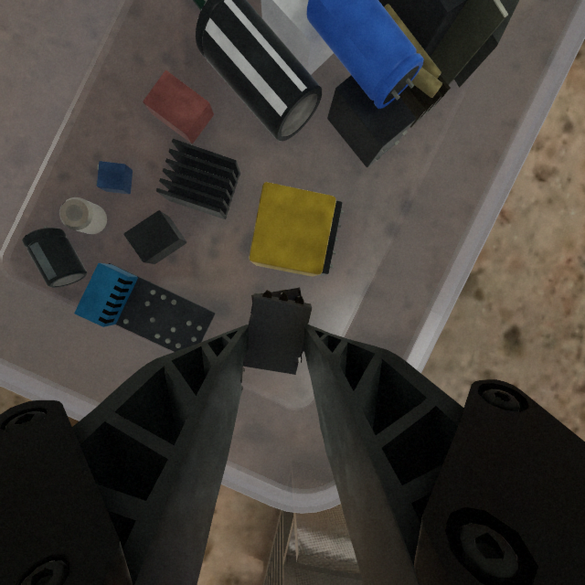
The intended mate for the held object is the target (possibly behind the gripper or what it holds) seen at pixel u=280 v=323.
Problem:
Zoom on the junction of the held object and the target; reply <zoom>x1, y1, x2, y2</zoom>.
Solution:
<zoom>220, 250, 360, 390</zoom>
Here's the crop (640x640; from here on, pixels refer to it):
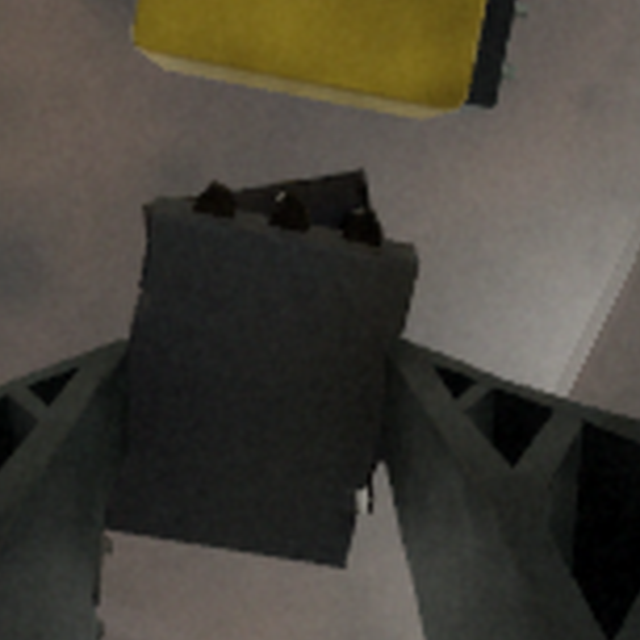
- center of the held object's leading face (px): (253, 373)
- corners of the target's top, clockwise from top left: (139, 202), (367, 167), (411, 460), (186, 497)
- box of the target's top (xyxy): [139, 167, 411, 497]
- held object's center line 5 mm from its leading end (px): (253, 401)
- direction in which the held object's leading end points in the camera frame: [-0.05, -0.28, 0.96]
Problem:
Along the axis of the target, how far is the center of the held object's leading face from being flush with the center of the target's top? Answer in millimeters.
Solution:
Unclear from nearly end-on: about 5 to 18 mm. A side view would settle it.
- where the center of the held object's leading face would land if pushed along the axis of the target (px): (255, 350)
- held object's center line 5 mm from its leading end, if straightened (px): (252, 384)
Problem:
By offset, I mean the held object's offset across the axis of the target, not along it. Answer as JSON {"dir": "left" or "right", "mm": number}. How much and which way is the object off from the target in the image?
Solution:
{"dir": "left", "mm": 1.8}
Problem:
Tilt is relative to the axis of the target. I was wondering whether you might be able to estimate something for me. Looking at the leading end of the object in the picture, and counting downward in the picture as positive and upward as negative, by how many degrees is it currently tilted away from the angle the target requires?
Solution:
-15°
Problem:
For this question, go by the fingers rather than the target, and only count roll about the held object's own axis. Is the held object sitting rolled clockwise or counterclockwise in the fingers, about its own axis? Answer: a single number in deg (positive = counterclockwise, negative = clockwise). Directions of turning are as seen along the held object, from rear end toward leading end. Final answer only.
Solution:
-12
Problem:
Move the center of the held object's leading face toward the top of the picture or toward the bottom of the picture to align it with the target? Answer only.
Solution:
up
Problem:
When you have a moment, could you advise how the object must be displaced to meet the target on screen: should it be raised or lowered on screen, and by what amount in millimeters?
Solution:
Raised, 1.5 mm
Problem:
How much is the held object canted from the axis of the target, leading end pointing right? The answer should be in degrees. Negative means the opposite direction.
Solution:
-1
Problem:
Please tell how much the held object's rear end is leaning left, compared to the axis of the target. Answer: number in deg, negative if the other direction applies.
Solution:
-1
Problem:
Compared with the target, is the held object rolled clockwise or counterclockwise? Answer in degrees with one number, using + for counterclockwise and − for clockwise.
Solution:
-20
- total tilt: 15°
